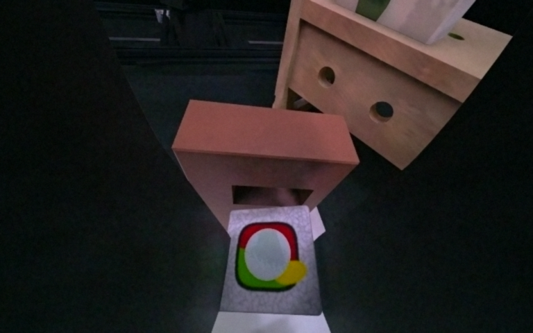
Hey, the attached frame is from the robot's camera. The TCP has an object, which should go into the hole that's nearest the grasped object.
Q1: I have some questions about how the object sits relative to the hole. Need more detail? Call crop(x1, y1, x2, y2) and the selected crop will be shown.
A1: crop(170, 123, 380, 333)
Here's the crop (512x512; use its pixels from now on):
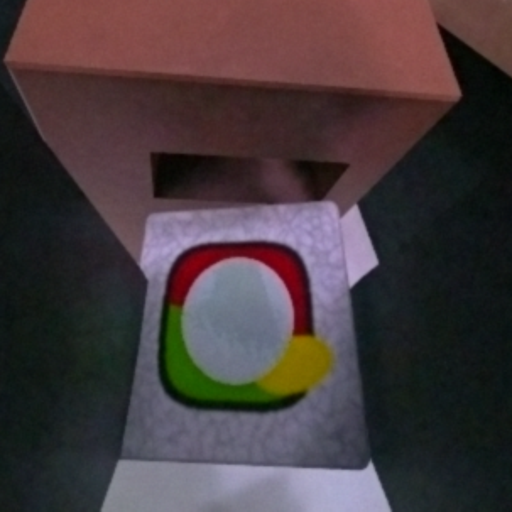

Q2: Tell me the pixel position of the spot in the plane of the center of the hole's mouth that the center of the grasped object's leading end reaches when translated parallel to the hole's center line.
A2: (247, 188)

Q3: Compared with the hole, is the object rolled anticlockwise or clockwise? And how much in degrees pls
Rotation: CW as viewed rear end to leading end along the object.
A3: Anticlockwise, 19°

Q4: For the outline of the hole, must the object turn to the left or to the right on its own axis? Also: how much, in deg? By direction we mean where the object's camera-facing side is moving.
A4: Right, 19°

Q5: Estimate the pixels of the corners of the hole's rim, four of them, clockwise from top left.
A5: (149, 151), (351, 163), (317, 206), (153, 198)

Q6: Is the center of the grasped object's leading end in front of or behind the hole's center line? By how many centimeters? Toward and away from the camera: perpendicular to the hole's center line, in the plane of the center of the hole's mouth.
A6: Behind, 0.35 cm

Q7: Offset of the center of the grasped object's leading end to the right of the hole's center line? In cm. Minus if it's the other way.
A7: 0.06

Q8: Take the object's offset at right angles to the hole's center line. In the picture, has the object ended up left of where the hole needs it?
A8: No

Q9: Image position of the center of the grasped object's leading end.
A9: (248, 224)

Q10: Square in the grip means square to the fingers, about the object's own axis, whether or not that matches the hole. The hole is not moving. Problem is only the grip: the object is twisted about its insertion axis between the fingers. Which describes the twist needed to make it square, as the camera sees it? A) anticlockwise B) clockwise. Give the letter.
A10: B

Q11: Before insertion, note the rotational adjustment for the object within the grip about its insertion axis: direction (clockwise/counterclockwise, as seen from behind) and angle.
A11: Clockwise, 13°

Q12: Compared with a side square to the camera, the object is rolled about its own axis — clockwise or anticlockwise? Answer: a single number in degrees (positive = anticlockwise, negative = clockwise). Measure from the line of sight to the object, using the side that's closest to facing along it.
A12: 10

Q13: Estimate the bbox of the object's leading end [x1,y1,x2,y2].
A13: [145, 198, 338, 244]

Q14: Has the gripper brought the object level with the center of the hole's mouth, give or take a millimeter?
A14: No

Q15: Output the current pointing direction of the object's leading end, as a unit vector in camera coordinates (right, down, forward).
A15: [0.01, -0.83, 0.56]

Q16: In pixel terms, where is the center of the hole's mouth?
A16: (244, 182)

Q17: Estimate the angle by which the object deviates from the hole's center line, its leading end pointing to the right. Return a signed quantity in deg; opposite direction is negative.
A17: 1

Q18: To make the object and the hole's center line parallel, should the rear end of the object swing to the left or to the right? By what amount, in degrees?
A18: Right, 1°
